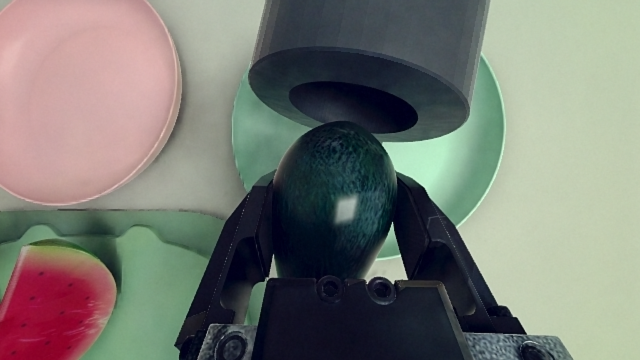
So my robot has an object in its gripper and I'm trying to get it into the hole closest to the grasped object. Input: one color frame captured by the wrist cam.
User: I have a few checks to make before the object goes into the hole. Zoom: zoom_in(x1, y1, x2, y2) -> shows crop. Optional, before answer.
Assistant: zoom_in(240, 40, 530, 330)
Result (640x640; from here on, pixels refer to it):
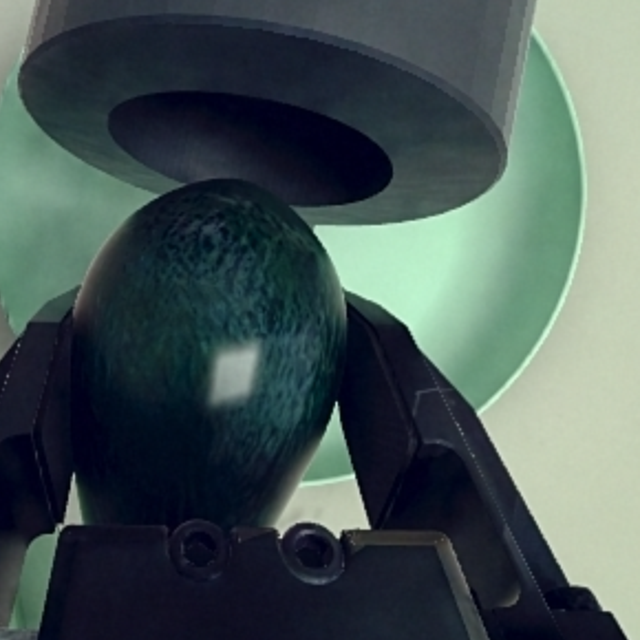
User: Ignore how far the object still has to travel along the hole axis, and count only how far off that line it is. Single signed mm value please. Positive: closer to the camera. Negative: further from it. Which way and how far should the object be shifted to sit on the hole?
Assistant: 5.3
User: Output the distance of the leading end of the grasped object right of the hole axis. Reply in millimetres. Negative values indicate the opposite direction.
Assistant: -0.4
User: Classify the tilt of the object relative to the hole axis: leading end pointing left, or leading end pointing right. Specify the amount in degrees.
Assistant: 0°
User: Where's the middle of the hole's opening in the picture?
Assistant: [245, 161]
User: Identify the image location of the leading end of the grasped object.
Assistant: [239, 182]
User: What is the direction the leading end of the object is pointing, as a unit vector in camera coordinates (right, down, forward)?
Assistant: [0.21, -0.98, 0.05]
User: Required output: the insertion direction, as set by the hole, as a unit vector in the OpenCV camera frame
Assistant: [0.21, -0.98, 0.05]
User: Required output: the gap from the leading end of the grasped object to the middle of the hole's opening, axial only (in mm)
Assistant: 2.9
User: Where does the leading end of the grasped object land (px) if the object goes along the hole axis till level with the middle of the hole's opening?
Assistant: [241, 169]
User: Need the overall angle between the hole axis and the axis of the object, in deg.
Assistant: 0
